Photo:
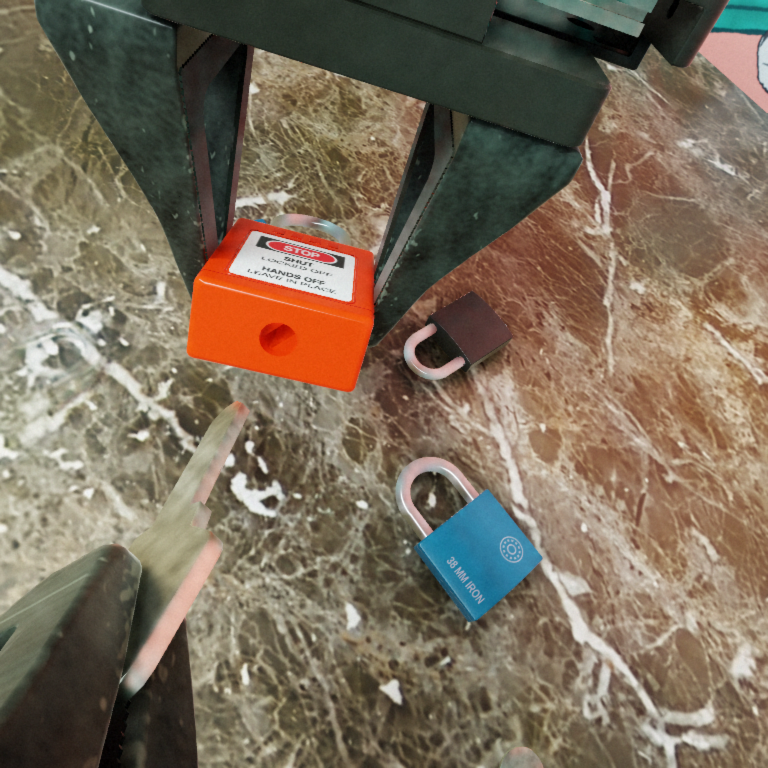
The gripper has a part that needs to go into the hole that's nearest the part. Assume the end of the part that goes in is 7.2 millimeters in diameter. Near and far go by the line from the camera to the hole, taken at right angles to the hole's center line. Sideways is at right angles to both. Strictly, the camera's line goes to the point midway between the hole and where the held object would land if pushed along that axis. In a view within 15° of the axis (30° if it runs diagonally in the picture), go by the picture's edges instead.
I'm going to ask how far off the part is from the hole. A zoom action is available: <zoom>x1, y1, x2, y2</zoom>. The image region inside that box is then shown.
<zoom>80, 230, 400, 550</zoom>
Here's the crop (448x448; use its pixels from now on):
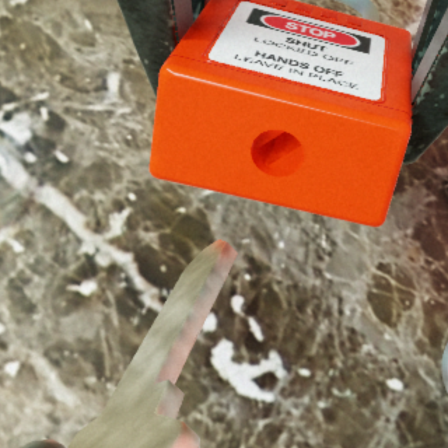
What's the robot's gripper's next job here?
Swing the part's back end 4.5 degrees right, pivoting on its leading end. Shift the part 3.7 mm right. Then slide it straight in.
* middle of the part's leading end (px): x=217, y=249
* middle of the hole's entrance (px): x=277, y=153
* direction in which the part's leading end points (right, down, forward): [0.05, -0.48, 0.87]
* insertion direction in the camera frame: [-0.02, -0.53, 0.85]
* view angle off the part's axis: 35.6 degrees
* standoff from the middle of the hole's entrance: 28.3 mm
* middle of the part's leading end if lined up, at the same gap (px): x=246, y=256
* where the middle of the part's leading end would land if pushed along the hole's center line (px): x=254, y=147
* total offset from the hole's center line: 3.7 mm
